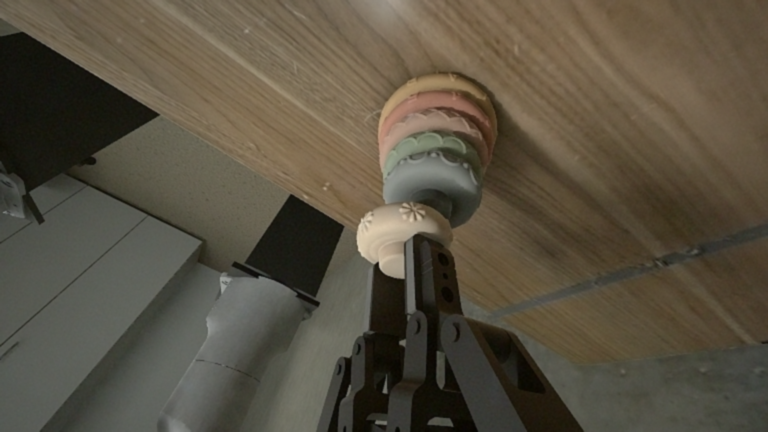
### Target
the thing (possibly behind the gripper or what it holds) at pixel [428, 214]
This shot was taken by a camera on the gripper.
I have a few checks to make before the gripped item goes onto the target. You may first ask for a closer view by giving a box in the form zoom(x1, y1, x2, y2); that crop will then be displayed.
zoom(320, 160, 460, 300)
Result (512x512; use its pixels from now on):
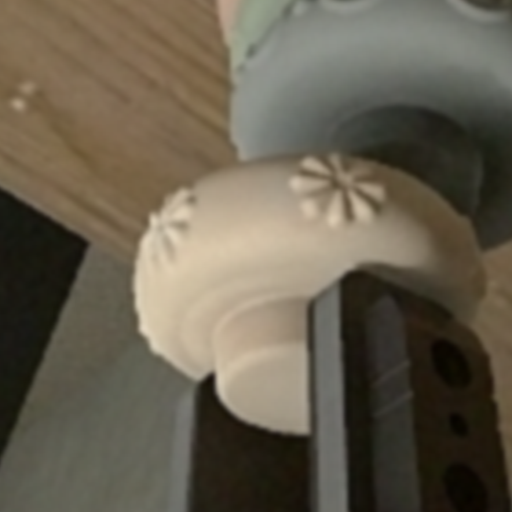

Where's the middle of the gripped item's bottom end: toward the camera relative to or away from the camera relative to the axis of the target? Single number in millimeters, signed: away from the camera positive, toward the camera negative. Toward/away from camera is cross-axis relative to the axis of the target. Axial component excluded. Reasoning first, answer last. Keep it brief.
Leading end at (305, 244), target at (396, 200)
Gap along the axis ≈ 12.1 mm
Pushed straight on, it lands at (316, 191)
Its miss has a component of 3.9 px away from the camera
Scale that way ≈ 4.32 px/mm
Offset = 3.9 / 4.32 = 0.9 mm
Answer: 0.9

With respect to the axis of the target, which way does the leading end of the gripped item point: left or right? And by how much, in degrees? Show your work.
Leading end at (305, 244)
20 mm back along its center line: (306, 356)
If it were straight, that would be at (284, 346)
The difference has a component of 22.5 px right
At about 6.96 px/mm, that's 22.5 / 6.96 = 3.2 mm
Its tail end leans asin(3.2 / 20) = 9° that way, so its leading end points left
Answer: Left, 9°

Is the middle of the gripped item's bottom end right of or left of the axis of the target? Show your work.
Leading end at (305, 244), target at (396, 200)
Gap along the axis ≈ 12.1 mm
Pushed straight on, it lands at (316, 191)
Its miss has a component of 80.3 px left
Scale that way ≈ 6.12 px/mm
Offset = 80.3 / 6.12 = 13.1 mm
Answer: Left

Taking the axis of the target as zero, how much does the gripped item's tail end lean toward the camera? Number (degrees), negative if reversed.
-6
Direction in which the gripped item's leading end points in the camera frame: [0.04, -0.78, 0.62]
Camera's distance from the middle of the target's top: 16.5 cm
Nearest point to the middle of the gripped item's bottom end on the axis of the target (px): (389, 255)
